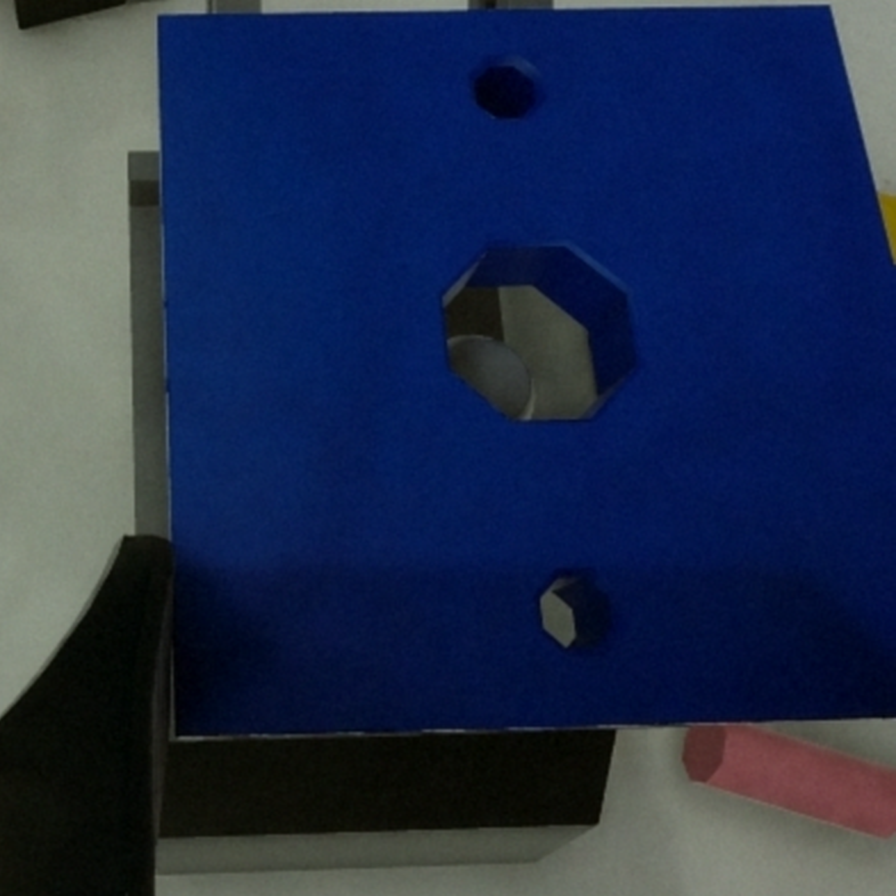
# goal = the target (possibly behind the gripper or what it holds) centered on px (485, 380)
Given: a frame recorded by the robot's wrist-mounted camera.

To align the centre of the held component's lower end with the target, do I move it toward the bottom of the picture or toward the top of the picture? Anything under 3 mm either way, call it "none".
none

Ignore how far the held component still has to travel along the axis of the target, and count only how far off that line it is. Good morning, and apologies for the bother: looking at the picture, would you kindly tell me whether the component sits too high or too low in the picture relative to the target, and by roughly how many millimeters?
Too high, by 1 mm

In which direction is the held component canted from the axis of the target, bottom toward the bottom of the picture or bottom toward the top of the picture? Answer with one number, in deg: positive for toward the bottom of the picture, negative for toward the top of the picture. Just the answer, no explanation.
1

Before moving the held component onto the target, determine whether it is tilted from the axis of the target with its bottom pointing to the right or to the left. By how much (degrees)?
right, 1°

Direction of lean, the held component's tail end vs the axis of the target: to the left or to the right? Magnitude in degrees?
left, 1°

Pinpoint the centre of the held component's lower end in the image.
(506, 366)

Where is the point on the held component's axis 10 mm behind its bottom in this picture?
(533, 336)

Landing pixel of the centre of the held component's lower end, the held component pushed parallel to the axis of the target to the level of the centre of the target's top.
(501, 371)

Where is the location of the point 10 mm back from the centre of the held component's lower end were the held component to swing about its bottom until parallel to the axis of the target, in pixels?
(535, 338)
